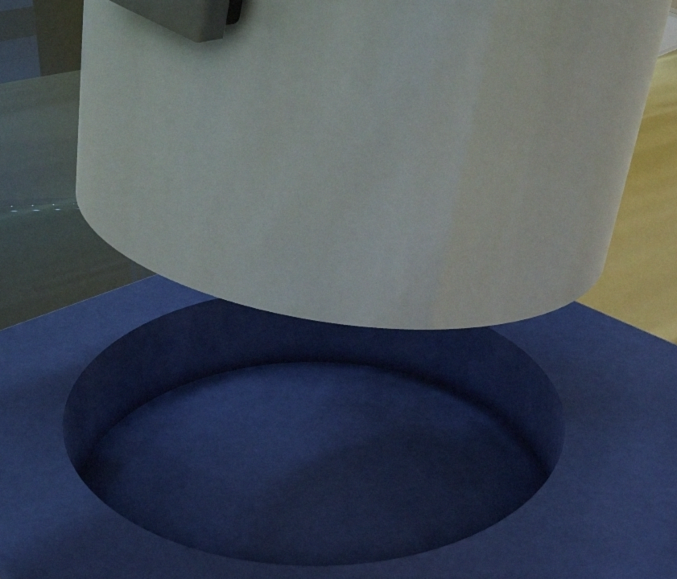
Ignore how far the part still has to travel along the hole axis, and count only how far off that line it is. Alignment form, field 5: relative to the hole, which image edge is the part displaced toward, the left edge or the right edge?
Right edge
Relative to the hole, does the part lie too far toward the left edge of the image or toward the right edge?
It lies too far toward the right edge.
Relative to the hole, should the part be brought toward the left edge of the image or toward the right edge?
It should be brought toward the left edge.
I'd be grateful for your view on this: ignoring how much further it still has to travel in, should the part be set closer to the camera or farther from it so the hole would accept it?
closer
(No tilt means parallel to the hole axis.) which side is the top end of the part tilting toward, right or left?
right
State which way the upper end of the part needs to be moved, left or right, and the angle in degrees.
Left, 7.0 degrees
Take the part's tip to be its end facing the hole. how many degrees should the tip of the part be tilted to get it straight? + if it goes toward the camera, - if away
-2.0°
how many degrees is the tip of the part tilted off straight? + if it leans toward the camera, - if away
+2.0°
